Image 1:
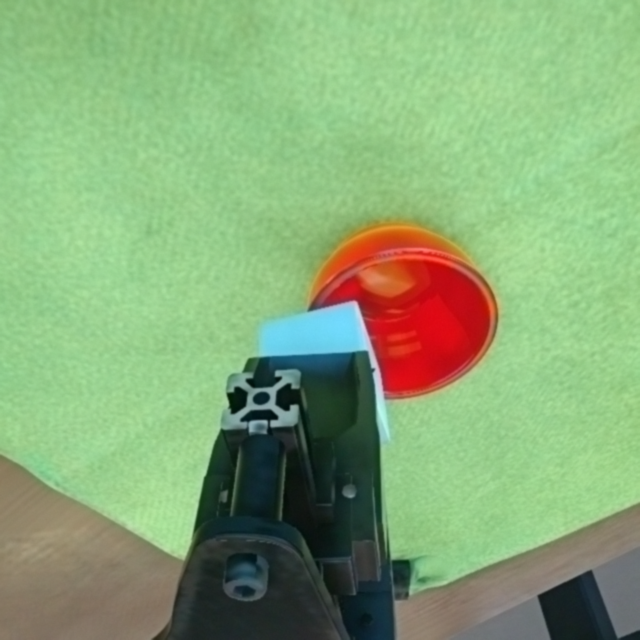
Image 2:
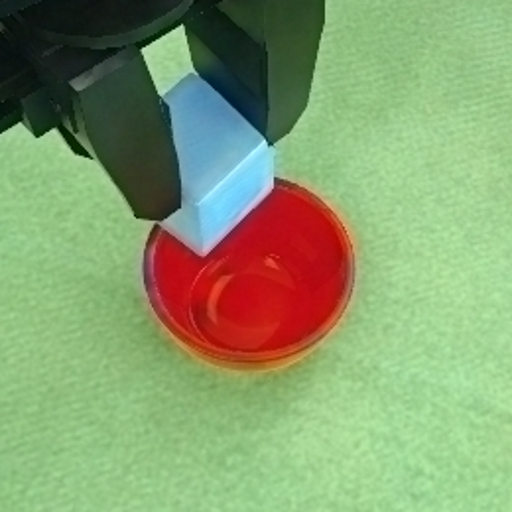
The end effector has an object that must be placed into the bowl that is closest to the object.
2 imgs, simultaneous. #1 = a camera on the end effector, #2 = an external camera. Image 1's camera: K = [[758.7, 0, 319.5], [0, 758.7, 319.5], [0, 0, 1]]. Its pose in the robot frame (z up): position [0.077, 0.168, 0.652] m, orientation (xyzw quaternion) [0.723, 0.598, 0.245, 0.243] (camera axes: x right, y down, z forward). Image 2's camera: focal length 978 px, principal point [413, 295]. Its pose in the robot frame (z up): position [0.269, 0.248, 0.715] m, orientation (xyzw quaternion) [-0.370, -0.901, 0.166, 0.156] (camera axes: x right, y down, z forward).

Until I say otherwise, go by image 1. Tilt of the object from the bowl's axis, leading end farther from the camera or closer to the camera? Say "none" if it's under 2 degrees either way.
none
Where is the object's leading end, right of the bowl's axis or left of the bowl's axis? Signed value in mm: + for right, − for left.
-19.3
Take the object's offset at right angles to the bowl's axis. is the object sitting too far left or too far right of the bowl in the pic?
too far left
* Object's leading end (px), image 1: [321, 346]
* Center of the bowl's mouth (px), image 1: [401, 332]
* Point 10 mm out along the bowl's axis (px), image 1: [407, 360]
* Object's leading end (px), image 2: [200, 194]
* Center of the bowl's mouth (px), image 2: [251, 263]
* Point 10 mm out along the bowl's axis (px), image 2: [251, 242]
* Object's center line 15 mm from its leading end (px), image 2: [196, 157]
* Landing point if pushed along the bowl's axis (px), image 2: [201, 200]
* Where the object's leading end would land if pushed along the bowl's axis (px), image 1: [320, 338]
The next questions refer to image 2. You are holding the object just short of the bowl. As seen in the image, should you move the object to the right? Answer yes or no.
Yes
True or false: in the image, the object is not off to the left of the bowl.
False
